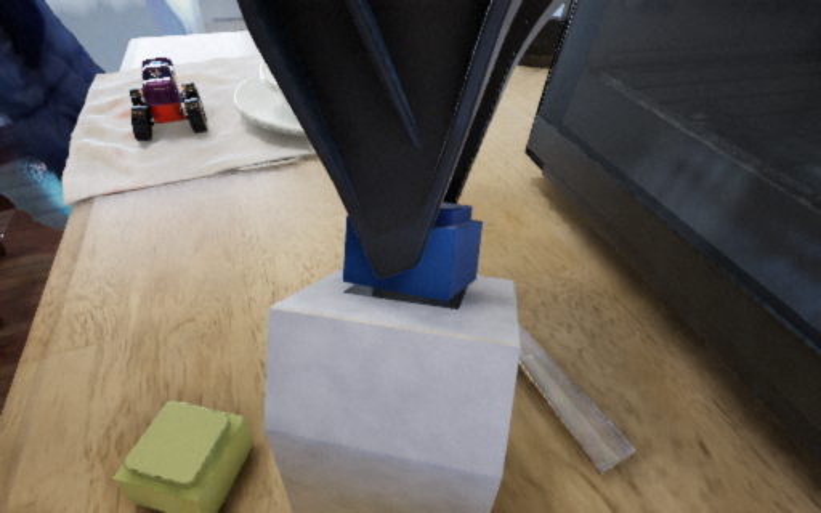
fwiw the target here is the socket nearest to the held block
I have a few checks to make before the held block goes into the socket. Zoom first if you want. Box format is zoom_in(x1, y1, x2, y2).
zoom_in(330, 160, 590, 420)
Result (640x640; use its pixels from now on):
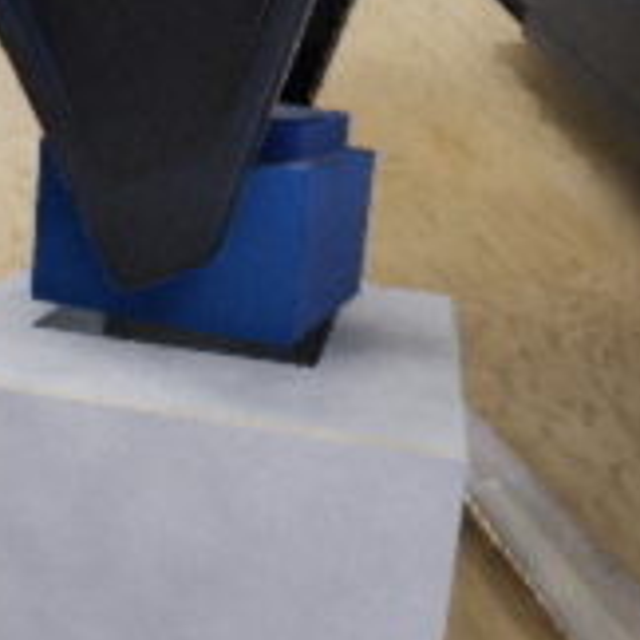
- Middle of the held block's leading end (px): (205, 296)
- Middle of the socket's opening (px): (198, 314)
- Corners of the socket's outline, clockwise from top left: (29, 326), (108, 272), (340, 304), (316, 368)
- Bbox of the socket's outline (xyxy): [29, 272, 340, 368]
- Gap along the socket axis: 2.3 mm
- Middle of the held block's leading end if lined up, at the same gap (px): (200, 296)
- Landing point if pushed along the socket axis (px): (203, 314)
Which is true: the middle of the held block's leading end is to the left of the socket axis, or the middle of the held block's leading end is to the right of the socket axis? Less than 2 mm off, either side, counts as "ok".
ok
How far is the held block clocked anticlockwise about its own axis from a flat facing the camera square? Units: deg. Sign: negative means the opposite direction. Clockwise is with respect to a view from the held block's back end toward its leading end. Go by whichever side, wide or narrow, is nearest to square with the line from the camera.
-20
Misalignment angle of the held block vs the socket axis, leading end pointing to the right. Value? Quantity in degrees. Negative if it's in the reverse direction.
0
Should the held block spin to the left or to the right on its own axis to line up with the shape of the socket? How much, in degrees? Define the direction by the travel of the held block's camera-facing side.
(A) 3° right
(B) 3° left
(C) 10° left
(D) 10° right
D
